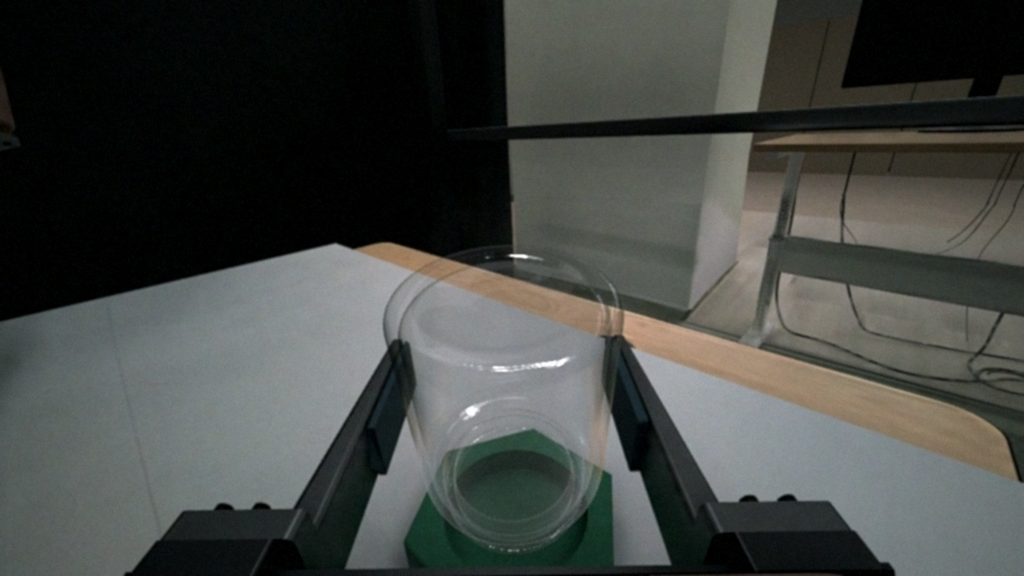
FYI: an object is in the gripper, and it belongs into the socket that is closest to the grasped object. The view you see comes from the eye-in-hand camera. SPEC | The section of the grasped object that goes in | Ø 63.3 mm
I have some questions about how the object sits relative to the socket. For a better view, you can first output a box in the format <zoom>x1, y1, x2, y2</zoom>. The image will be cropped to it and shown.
<zoom>320, 136, 760, 576</zoom>
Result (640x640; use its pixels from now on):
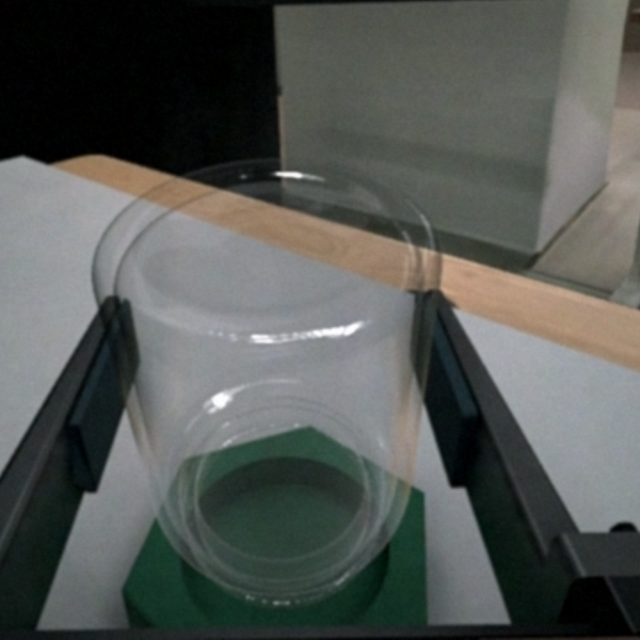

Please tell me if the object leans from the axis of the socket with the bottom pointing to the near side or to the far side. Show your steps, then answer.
If it were straight, the object would be seen about 41° from end-on
It's seen about 32° from end-on
Its rear end leans 41 - 32 = 9° to the near side, so its bottom points to the far side
=> far side

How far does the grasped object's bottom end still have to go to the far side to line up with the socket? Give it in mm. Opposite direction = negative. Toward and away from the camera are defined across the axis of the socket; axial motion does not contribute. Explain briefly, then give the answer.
Bottom at (282, 502), socket at (284, 536)
Gap along the axis ≈ 8.9 mm
Pushed straight in, it lands at (283, 522)
Its miss has a component of 13.8 px to the far side
Scale that way ≈ 2.81 px/mm
Offset = 13.8 / 2.81 = 4.9 mm
=> -4.9

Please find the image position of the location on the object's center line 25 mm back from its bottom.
(279, 451)

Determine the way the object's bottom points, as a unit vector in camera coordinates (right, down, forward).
[0.04, 0.85, 0.53]

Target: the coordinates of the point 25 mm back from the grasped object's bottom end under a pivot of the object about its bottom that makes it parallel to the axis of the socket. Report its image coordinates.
(279, 440)
